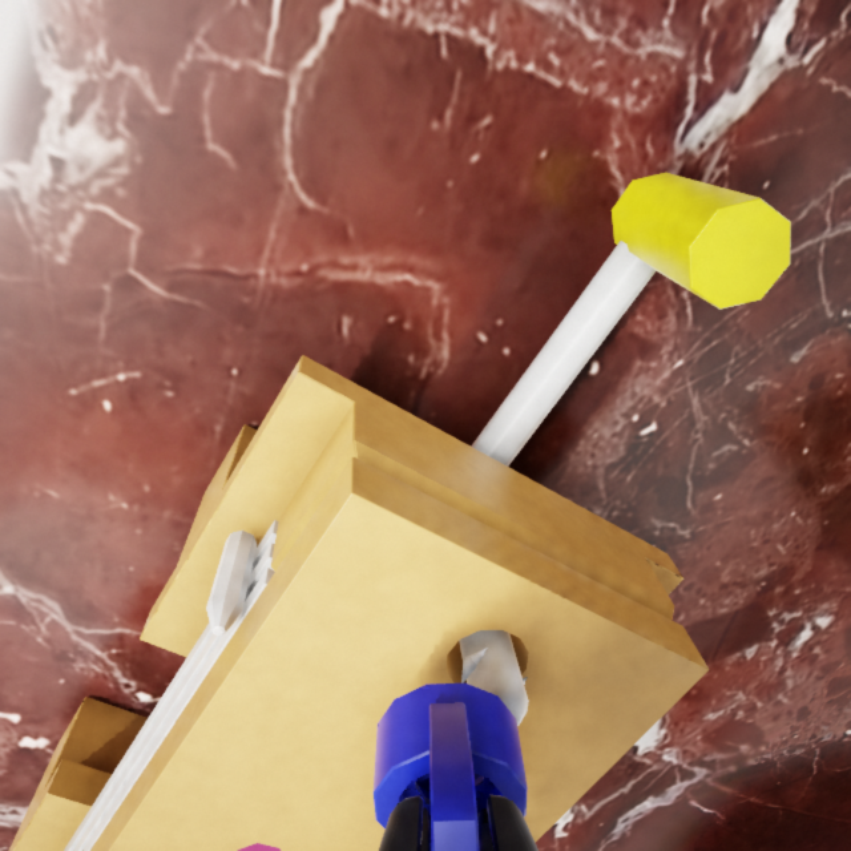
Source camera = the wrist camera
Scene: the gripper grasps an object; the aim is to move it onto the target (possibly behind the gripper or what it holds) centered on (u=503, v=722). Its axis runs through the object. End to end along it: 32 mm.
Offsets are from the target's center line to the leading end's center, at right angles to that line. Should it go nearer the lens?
No
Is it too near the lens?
Yes
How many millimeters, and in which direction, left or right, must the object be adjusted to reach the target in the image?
9.0 mm, right
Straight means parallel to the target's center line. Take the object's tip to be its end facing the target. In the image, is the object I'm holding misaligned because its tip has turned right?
Yes
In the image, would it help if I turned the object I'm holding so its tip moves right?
No
